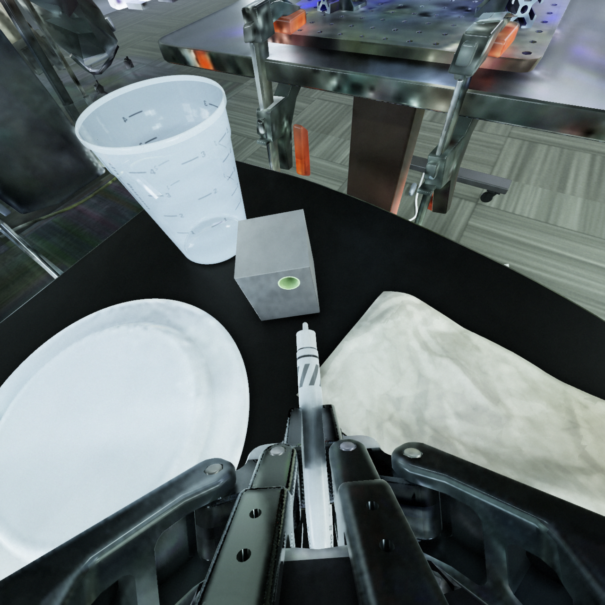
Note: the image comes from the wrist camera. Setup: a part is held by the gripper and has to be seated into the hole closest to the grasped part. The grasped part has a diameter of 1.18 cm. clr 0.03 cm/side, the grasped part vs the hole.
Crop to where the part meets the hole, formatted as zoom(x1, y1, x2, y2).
zoom(240, 240, 400, 400)
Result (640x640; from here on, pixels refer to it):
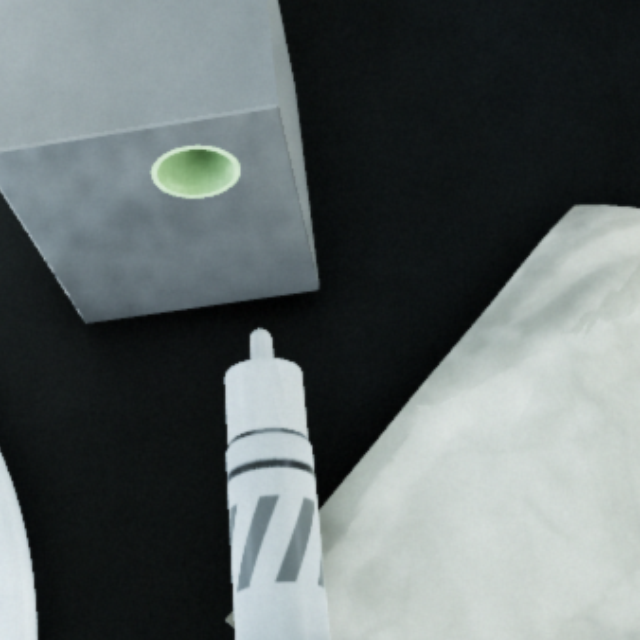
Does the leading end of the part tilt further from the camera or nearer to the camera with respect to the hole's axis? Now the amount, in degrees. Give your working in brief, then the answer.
Leading end at (260,330)
30 mm back along its center line: (274,531)
If it were straight, that would be at (277,532)
The difference has a component of 0.9 px nearer to the camera
At about 2.3 px/mm, that's 0.9 / 2.3 = 0.4 mm
Its rear end leans asin(0.4 / 30) = 1° that way, so its leading end points further from the camera
Answer: 1° further
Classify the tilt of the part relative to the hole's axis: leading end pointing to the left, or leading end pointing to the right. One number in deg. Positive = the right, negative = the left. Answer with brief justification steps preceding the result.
Leading end at (260,330)
30 mm back along its center line: (274,531)
If it were straight, that would be at (277,532)
The difference has a component of 3.0 px to the left
At about 7.6 px/mm, that's 3.0 / 7.6 = 0.4 mm
Its rear end leans asin(0.4 / 30) = 1° that way, so its leading end points to the right
Answer: 1
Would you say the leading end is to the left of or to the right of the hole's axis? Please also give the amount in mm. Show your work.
Leading end at (260,330), hole at (195,172)
Gap along the axis ≈ 29.2 mm
Pushed straight in, it lands at (246,168)
Its miss has a component of 50.4 px to the right
Scale that way ≈ 6.24 px/mm
Offset = 50.4 / 6.24 = 8.1 mm
Answer: 8.1 mm right
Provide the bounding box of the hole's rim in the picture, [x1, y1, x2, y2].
[157, 149, 234, 194]
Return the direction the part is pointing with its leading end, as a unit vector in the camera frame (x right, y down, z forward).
[-0.06, -0.84, 0.54]
